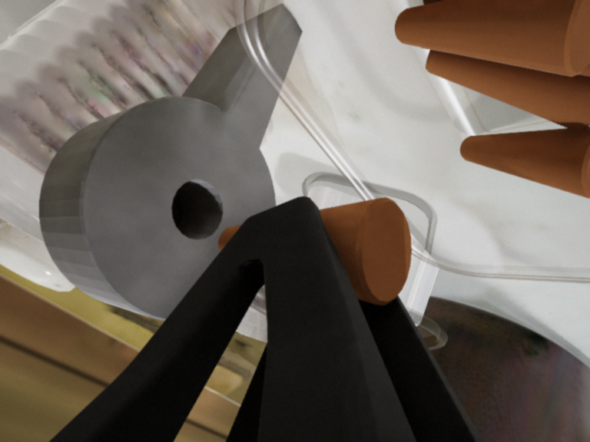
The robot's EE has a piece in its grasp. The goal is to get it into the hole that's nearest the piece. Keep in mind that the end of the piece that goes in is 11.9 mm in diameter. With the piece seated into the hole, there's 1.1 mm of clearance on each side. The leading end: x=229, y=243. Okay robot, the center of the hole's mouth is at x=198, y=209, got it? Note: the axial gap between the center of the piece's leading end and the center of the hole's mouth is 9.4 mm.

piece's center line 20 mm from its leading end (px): x=295, y=246
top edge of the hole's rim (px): x=199, y=179
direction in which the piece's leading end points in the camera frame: [-0.75, 0.01, 0.67]
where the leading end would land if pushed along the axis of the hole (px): x=204, y=241
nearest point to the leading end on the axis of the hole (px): x=223, y=209

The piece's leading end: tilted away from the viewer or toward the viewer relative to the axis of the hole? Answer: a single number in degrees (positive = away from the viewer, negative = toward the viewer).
-1

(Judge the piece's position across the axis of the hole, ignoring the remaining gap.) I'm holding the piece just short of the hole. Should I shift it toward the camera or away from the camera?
I should shift it toward the camera.

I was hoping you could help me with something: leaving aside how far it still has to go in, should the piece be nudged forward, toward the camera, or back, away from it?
forward
